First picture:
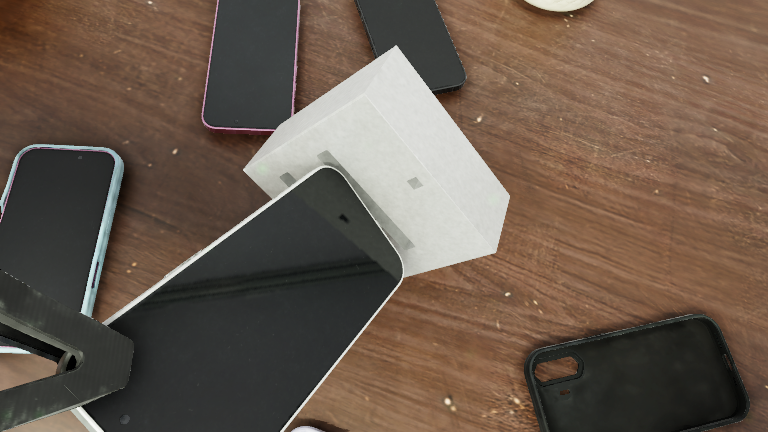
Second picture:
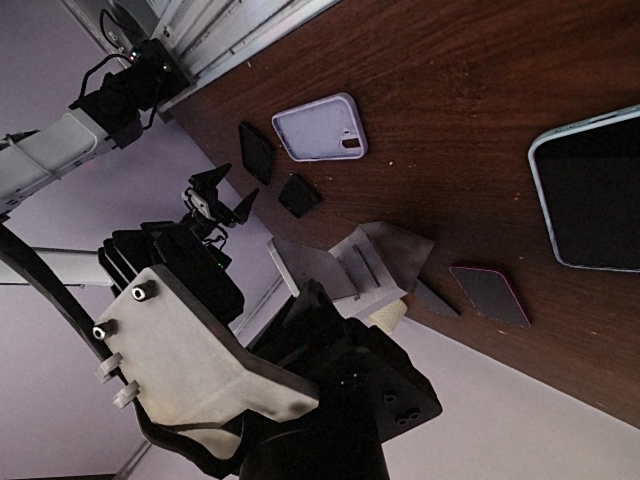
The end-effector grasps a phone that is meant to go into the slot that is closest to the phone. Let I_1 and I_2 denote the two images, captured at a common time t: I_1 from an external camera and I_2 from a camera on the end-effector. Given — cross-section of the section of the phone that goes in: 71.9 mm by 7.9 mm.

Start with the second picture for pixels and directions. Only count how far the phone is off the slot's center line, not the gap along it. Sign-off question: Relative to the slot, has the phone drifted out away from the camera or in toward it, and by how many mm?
Out away from the camera, 3.3 mm
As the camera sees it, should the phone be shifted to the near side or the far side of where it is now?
the near side
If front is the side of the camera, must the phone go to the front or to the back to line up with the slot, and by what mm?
To the front, 3.3 mm.
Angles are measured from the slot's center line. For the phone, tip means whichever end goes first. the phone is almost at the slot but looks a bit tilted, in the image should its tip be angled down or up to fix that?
its tip should be angled down.
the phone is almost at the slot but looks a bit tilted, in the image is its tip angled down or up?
its tip is angled up.
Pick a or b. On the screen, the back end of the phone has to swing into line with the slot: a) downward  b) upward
b
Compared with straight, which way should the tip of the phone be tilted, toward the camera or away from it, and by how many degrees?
Toward the camera, 13°
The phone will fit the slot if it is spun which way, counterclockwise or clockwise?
clockwise
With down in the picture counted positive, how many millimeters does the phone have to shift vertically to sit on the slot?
2.2 mm
